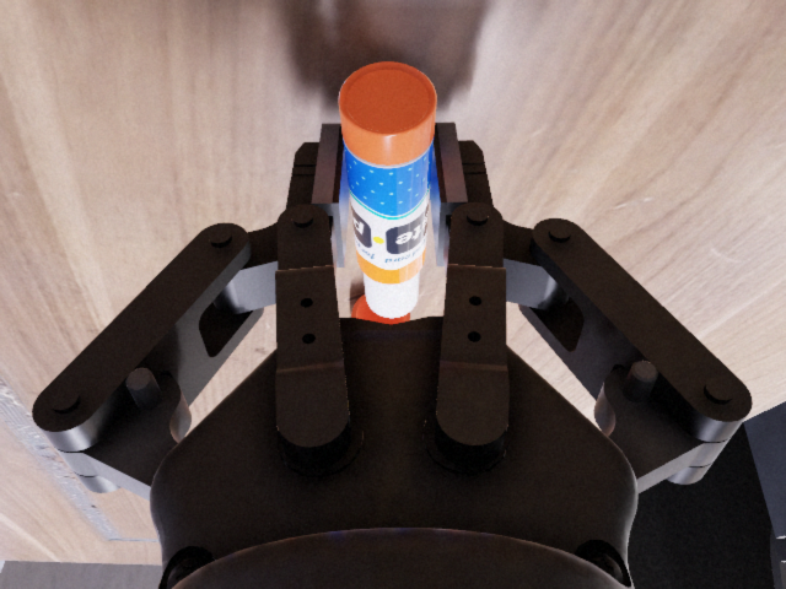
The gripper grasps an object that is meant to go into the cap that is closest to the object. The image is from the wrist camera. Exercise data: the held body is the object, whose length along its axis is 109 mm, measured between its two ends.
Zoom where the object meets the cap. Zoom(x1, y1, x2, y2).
zoom(260, 160, 560, 460)
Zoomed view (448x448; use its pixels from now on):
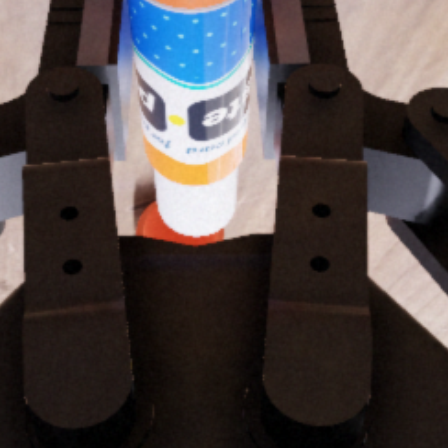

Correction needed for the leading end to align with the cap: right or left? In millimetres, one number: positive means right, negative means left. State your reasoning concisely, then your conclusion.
Leading end at [196, 201], cap at [180, 231]
Gap along the axis ≈ 24.0 mm
Pushed straight in, it lands at [192, 243]
Its miss has a component of 13.1 px right
Scale that way ≈ 3.52 px/mm
Offset = 13.1 / 3.52 = 3.7 mm
=> -3.7

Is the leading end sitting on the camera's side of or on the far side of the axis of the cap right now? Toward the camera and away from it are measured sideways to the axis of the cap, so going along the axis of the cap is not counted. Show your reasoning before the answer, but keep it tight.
Leading end at [196, 201], cap at [180, 231]
Gap along the axis ≈ 24.0 mm
Pushed straight in, it lands at [192, 243]
Its miss has a component of 10.9 px towards the camera
Scale that way ≈ 3.09 px/mm
Offset = 10.9 / 3.09 = 3.5 mm
=> Camera's side

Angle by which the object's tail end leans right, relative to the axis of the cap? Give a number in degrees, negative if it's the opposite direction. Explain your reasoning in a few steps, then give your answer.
Leading end at [196, 201]
50 mm back along its center line: [194, 99]
If it were straight, that would be at [207, 86]
The difference has a component of 12.1 px left
At about 4.6 px/mm, that's 12.1 / 4.6 = 2.6 mm
Its tail end leans asin(2.6 / 50) = 3° that way, so its leading end points right
=> -3

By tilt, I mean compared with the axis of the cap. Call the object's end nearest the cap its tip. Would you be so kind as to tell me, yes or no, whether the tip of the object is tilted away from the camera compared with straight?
Yes

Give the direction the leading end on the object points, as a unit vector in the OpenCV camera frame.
[0.01, 0.44, 0.90]
